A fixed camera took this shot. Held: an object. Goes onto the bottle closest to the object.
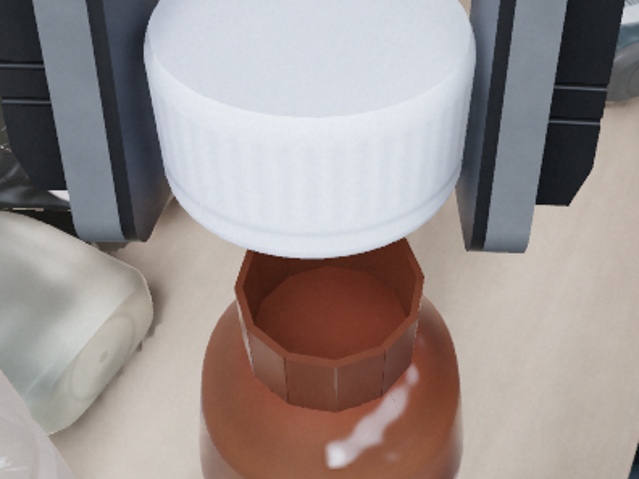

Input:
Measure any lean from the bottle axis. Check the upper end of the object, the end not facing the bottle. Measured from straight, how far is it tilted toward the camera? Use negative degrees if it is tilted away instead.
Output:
-7°

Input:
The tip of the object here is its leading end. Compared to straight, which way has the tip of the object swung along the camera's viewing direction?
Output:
Toward the camera

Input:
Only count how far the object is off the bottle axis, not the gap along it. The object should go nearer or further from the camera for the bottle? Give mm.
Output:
Further, 5.9 mm.
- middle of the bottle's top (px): (330, 281)
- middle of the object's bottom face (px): (316, 156)
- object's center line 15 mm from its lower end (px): (314, 62)
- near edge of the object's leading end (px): (317, 264)
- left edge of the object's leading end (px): (167, 159)
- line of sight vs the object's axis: 49 deg
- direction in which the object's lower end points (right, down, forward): [-0.06, 0.73, 0.68]
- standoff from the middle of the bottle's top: 39.5 mm
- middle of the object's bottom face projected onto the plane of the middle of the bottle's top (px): (320, 311)
